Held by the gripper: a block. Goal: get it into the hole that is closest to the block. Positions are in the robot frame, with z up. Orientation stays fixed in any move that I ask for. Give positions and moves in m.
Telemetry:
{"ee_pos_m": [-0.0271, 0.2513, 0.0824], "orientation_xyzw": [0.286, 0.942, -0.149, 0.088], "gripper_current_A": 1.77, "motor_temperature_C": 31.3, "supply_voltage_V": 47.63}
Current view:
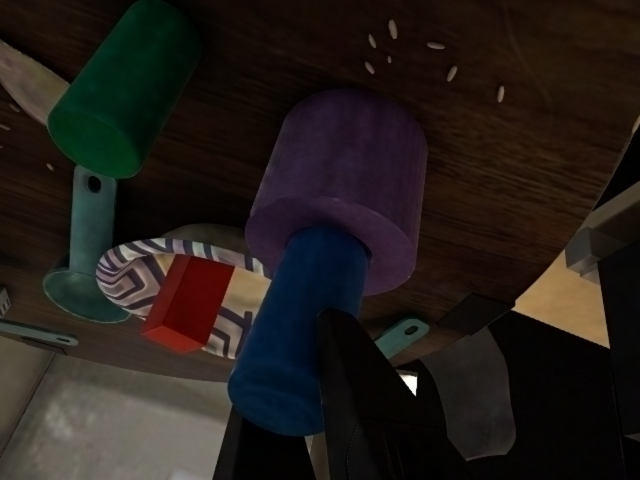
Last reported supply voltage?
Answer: 47.63 V
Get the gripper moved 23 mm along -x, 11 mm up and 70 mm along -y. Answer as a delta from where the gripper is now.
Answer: [-0.0230, -0.0700, 0.0110]
